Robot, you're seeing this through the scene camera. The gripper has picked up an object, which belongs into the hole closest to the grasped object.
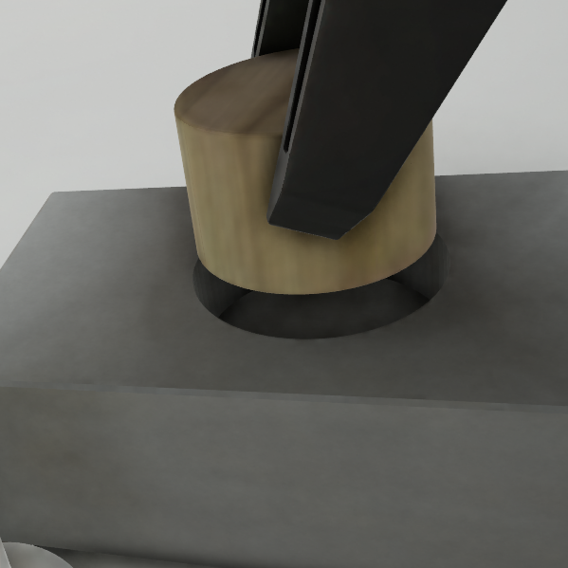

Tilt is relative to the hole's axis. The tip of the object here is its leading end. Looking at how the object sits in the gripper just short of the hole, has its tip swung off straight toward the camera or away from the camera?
Its tip has swung 3° toward the camera.

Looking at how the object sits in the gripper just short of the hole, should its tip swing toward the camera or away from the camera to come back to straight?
Its tip should swing 3° away from the camera.

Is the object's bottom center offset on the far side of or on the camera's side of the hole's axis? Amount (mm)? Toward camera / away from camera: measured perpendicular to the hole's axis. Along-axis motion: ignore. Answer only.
0 mm

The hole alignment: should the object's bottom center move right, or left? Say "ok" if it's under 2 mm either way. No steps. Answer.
ok
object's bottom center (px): [312, 235]
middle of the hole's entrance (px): [316, 263]
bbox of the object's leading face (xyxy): [197, 185, 435, 295]
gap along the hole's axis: 5 mm
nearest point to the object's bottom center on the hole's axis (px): [313, 233]
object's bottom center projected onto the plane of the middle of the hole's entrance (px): [315, 265]
